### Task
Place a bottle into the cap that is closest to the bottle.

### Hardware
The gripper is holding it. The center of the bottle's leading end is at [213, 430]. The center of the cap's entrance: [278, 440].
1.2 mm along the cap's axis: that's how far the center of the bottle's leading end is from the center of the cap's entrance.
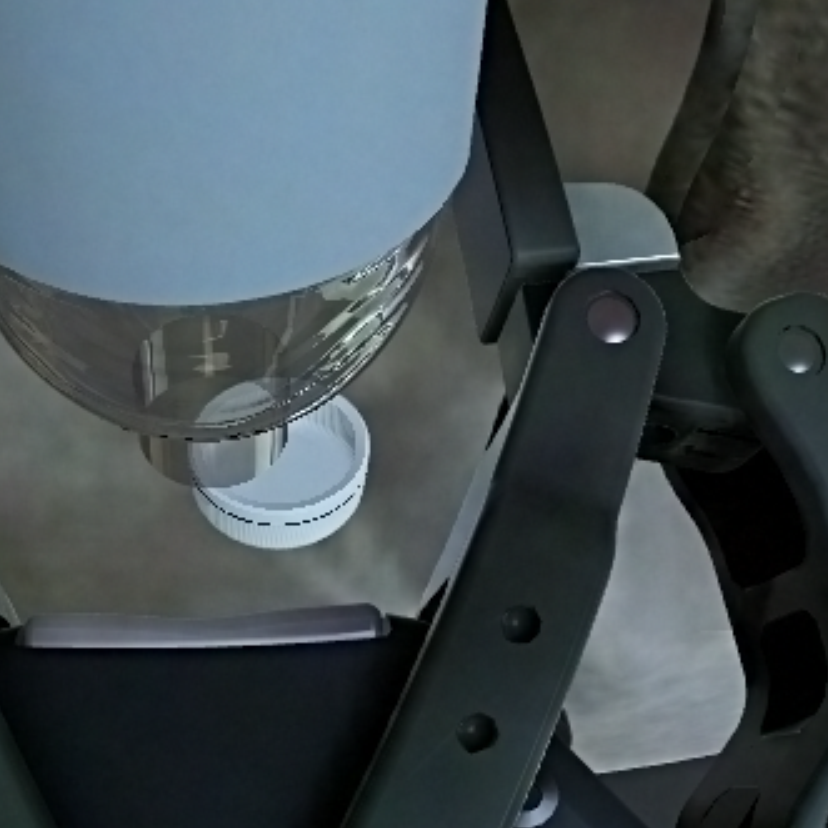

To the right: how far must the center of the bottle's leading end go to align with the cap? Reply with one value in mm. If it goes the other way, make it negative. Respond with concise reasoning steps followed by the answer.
Leading end at [213, 430], cap at [278, 440]
Gap along the axis ≈ 1.2 mm
Pushed straight in, it lands at [213, 435]
Its miss has a component of 65.2 px to the left
Scale that way ≈ 6.47 px/mm
Offset = 65.2 / 6.47 = 10.1 mm
Answer: 10.1

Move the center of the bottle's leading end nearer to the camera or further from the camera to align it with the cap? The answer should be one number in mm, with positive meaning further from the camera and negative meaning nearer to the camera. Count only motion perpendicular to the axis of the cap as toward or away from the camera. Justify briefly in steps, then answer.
Leading end at [213, 430], cap at [278, 440]
Gap along the axis ≈ 1.2 mm
Pushed straight in, it lands at [213, 435]
Its miss has a component of 6.7 px further from the camera
Scale that way ≈ 4.9 px/mm
Offset = 6.7 / 4.9 = 1.4 mm
Answer: -1.4
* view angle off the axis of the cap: 40 degrees
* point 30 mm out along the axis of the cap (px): [280, 297]
